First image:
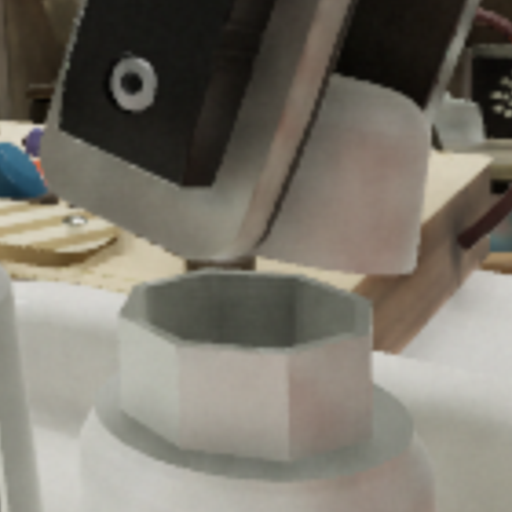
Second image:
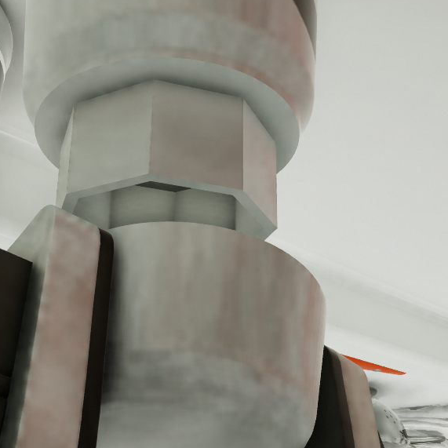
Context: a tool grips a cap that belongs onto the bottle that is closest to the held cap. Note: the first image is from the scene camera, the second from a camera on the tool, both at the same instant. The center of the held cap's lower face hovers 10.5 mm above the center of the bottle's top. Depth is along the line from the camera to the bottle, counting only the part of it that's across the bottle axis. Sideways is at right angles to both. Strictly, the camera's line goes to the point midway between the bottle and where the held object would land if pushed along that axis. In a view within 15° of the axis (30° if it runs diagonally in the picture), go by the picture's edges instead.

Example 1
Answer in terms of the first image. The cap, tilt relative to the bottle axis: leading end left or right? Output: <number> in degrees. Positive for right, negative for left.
-14.3

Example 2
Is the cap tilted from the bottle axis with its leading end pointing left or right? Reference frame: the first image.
left

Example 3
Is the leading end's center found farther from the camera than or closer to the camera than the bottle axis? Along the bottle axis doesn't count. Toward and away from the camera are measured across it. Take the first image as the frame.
closer

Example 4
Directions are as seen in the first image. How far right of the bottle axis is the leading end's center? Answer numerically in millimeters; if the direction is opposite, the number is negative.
0
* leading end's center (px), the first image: (244, 220)
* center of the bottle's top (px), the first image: (243, 307)
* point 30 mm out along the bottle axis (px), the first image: (235, 34)
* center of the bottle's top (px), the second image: (162, 229)
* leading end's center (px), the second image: (181, 315)
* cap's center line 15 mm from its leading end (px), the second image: (170, 438)
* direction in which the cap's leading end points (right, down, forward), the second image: [0.09, -0.82, 0.56]
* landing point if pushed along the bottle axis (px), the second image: (183, 231)
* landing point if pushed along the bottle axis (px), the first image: (246, 315)
